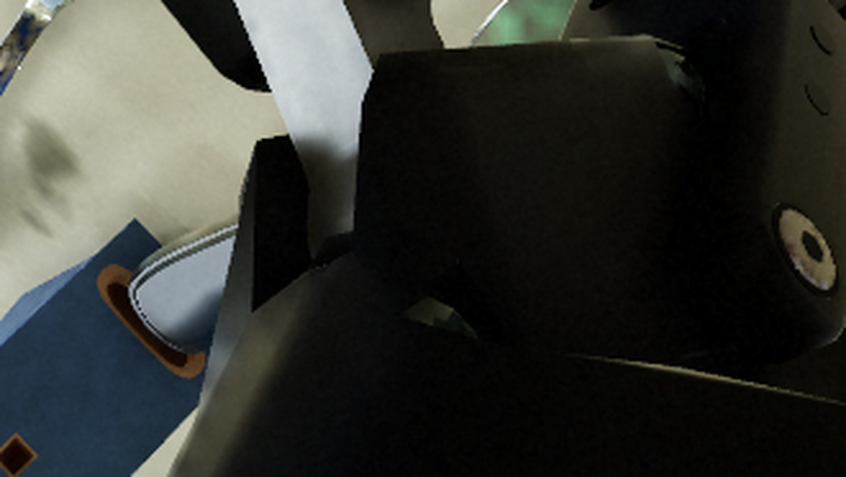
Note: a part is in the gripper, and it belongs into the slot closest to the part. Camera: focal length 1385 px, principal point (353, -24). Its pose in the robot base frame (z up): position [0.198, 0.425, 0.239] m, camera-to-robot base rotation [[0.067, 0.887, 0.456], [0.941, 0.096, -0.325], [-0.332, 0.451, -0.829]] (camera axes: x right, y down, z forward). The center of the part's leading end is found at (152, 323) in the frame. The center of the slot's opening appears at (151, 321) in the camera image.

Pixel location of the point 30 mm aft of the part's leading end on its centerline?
(217, 277)

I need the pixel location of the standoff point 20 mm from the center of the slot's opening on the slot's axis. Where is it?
(162, 310)

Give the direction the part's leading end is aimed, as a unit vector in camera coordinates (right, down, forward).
[-0.54, 0.48, 0.69]

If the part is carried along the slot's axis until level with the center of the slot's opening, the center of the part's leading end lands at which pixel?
(151, 324)

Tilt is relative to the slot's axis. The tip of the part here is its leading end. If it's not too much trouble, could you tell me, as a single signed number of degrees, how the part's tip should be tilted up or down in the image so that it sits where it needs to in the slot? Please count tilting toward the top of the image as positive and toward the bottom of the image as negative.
+12°

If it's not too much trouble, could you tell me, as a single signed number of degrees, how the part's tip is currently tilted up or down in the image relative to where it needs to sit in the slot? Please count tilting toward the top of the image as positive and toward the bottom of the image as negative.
-12°

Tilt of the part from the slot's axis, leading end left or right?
Left

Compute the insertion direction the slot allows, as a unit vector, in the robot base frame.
[0.70, -0.50, -0.52]

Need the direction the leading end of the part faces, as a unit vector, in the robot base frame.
[0.70, -0.69, -0.18]

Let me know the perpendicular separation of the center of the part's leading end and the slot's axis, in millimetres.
1 mm
